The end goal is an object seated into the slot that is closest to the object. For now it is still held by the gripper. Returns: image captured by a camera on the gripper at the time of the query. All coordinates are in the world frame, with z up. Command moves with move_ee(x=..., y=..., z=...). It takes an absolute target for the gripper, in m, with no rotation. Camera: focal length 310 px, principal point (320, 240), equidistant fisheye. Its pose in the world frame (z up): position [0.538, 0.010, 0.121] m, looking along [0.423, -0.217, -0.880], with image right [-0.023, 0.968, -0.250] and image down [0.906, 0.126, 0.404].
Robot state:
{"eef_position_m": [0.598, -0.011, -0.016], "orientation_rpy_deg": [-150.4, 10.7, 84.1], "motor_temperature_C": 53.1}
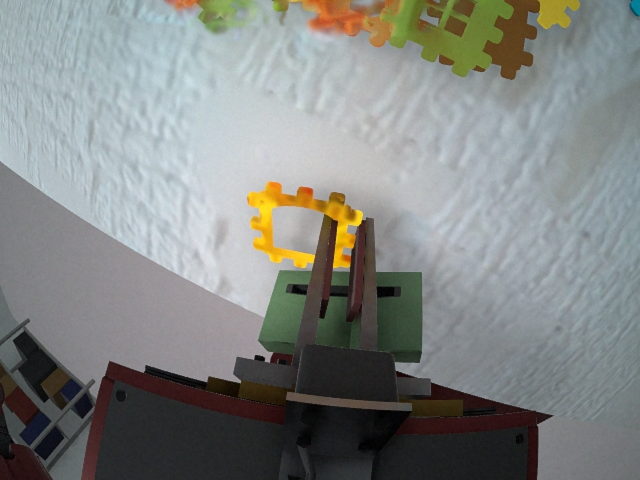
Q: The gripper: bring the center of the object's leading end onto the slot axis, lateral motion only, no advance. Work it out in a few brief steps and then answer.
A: Now at [0.598, -0.011, -0.016]
Move by [0.001, 0.024, 0.010]
x: 0.598 + 0.001 = 0.599
y: -0.011 + 0.024 = 0.013
z: -0.016 + 0.010 = -0.006
=> move_ee(x=0.599, y=0.013, z=-0.006)
